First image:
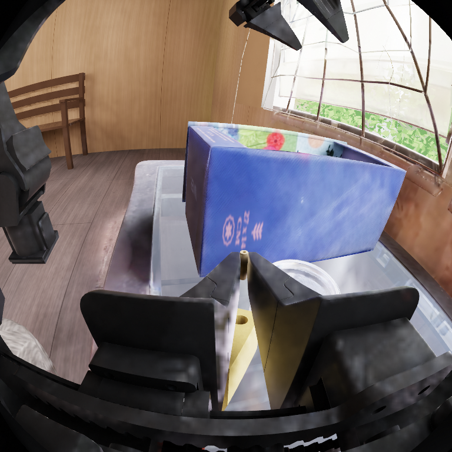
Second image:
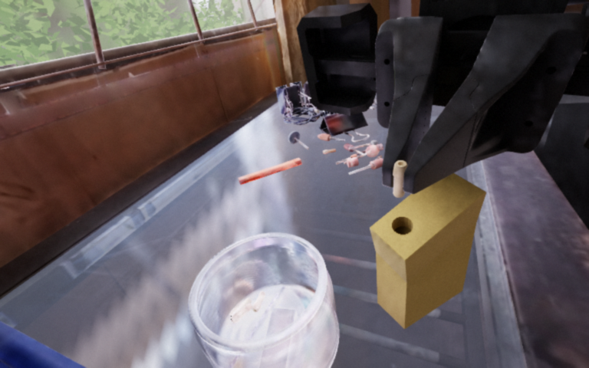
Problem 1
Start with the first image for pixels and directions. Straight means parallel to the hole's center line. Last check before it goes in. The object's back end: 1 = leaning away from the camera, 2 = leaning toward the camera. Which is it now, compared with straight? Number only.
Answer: 2
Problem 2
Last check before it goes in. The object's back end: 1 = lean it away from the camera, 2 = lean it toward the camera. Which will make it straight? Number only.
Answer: 1
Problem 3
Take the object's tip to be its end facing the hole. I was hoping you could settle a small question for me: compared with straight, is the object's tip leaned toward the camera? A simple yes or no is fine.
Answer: No
